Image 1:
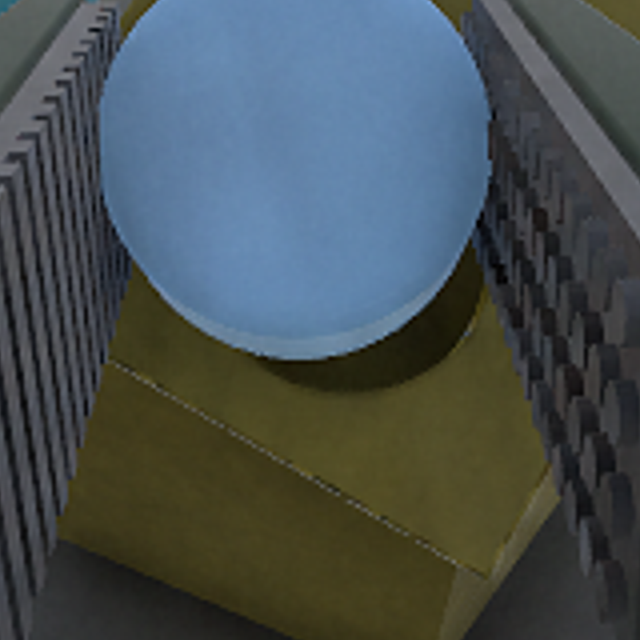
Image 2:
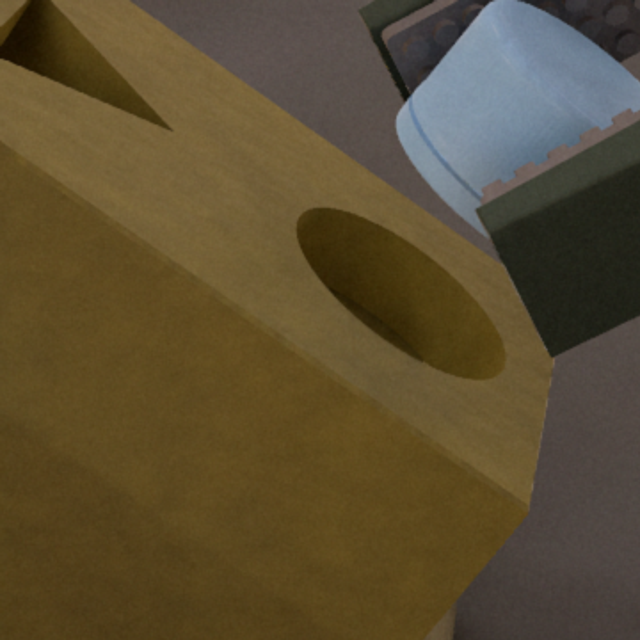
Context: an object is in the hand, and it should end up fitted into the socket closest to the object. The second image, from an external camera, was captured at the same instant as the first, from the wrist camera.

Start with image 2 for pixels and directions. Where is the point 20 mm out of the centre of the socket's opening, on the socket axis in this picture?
[494, 173]

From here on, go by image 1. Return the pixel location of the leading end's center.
[299, 186]

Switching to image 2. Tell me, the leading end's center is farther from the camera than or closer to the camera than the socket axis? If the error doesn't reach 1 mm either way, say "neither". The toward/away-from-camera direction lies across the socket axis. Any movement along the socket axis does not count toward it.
closer

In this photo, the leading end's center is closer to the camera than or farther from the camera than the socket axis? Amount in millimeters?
4.6 mm closer

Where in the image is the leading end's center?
[498, 194]

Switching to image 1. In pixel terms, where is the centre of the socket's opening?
[346, 241]

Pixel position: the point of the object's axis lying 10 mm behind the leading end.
[296, 162]

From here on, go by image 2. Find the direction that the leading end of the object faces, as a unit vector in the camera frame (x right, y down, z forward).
[-0.61, 0.71, 0.34]

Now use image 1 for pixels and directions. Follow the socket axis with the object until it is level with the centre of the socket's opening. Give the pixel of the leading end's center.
[300, 228]

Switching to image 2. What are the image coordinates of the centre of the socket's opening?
[402, 292]

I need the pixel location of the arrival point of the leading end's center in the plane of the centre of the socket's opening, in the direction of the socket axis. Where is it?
[406, 312]

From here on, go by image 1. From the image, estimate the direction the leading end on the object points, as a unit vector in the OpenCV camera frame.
[-0.03, 0.07, 1.00]

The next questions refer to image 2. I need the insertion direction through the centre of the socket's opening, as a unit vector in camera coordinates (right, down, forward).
[-0.59, 0.73, 0.35]

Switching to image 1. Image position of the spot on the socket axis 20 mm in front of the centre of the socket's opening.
[352, 200]

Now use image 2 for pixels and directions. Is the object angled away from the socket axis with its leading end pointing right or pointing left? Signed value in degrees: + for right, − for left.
-1.4

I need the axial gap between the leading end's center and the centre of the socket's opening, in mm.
19.6

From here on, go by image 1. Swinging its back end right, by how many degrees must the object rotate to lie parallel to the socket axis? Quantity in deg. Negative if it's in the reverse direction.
0.7

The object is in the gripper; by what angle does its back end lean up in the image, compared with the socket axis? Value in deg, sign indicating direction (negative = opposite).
-1.3
